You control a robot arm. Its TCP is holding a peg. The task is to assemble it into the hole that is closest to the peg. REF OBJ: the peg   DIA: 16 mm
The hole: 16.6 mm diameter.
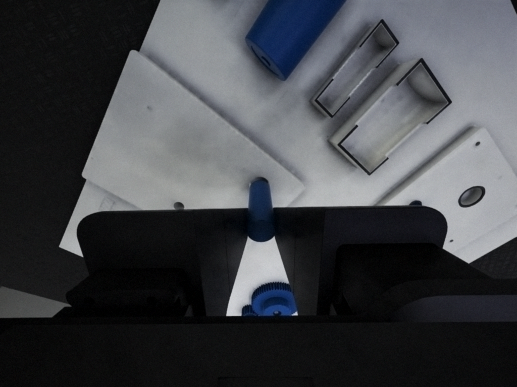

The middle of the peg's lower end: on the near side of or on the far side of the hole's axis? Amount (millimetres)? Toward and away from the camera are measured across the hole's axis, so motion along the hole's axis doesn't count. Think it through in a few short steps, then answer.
Leading end at (259, 189), hole at (259, 186)
Gap along the axis ≈ 10.5 mm
Pushed straight in, it lands at (259, 183)
Its miss has a component of 2.5 px to the near side
Scale that way ≈ 1.1 px/mm
Offset = 2.5 / 1.1 = 2.3 mm
Answer: 2.3 mm to the near side

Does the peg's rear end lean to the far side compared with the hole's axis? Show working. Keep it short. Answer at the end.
If it were straight, the peg would be seen about 25° from end-on
It's seen about 29° from end-on
Its rear end leans 29 - 25 = 4° to the far side, so its leading end points to the near side
Answer: yes

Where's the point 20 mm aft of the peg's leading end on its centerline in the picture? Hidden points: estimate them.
(260, 203)

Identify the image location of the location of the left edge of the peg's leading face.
(249, 189)

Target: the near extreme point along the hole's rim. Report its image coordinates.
(258, 176)

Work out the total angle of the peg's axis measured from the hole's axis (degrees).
4
